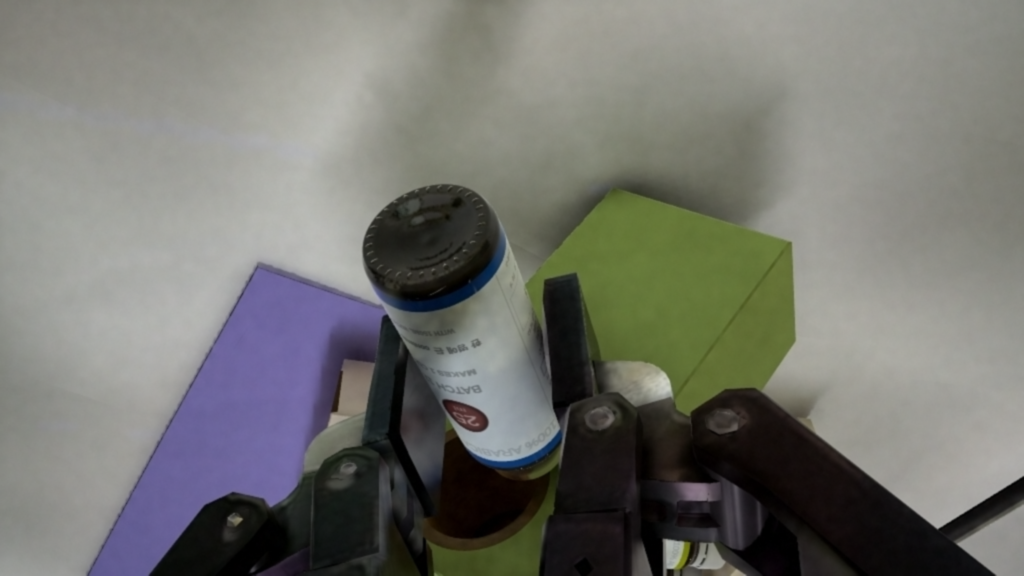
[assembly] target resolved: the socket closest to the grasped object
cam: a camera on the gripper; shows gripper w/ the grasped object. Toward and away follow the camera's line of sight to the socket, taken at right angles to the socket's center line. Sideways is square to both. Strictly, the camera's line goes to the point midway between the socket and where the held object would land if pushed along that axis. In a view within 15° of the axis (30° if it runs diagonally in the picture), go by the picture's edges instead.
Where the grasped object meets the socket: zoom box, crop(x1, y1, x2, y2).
crop(340, 96, 820, 576)
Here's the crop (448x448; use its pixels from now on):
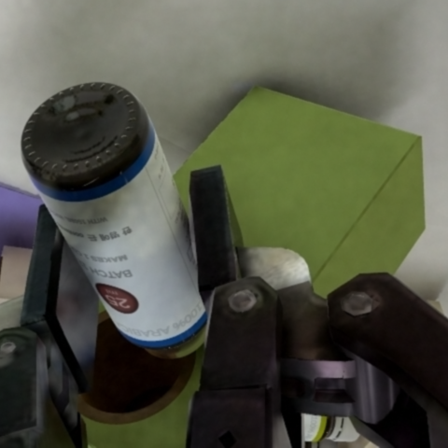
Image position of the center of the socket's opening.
[127, 359]
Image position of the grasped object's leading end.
[174, 324]
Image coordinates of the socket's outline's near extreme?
[146, 406]
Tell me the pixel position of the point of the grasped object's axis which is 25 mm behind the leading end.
[146, 266]
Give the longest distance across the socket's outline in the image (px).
118 px
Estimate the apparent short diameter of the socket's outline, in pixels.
95 px
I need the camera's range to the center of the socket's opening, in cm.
21.2 cm
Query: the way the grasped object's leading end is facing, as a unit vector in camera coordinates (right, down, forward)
[0.25, 0.63, 0.74]
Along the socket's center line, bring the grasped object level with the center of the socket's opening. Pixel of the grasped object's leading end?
[182, 343]
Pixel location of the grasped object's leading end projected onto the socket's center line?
[117, 340]
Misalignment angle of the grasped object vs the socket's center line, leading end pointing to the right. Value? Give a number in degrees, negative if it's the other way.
2
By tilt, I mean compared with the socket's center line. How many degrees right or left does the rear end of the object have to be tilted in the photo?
2° right.
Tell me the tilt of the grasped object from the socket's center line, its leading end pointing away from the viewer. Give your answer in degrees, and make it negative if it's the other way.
4
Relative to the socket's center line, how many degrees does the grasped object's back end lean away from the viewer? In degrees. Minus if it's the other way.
-4
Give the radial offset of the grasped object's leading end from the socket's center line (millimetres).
14.0 mm
